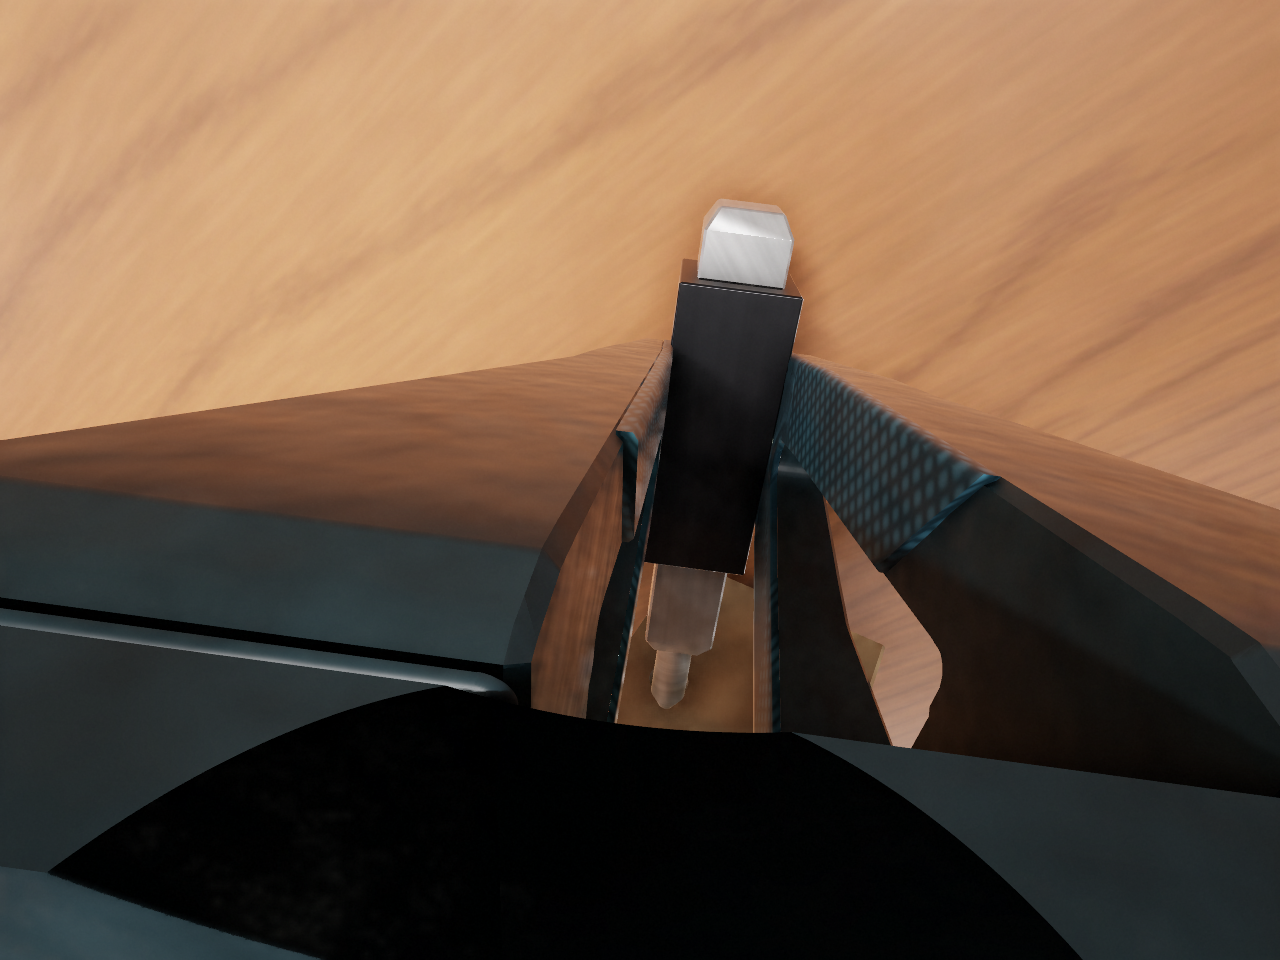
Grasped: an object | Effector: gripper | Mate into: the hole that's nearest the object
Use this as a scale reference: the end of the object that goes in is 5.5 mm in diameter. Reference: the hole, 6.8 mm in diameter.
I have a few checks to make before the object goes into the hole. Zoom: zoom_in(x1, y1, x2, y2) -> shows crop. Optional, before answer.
zoom_in(550, 510, 820, 780)
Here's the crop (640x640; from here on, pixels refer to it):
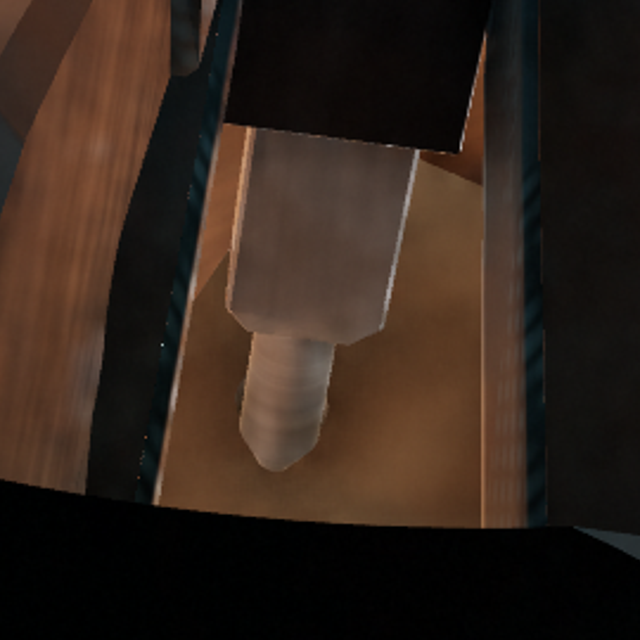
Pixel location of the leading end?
(273, 461)
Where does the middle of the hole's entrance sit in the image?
(281, 402)
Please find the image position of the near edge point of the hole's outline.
(274, 442)
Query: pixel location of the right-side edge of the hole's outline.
(327, 412)
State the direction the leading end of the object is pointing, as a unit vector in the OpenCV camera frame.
[-0.11, 0.88, 0.47]
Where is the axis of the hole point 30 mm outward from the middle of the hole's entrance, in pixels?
(335, 117)
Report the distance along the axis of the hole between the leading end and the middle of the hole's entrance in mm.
2.1 mm
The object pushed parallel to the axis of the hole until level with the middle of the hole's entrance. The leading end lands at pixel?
(270, 478)
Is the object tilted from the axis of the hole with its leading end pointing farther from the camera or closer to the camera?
closer
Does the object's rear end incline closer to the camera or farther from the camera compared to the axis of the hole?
farther
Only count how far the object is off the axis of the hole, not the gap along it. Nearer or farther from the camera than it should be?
nearer
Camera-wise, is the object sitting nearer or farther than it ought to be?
nearer
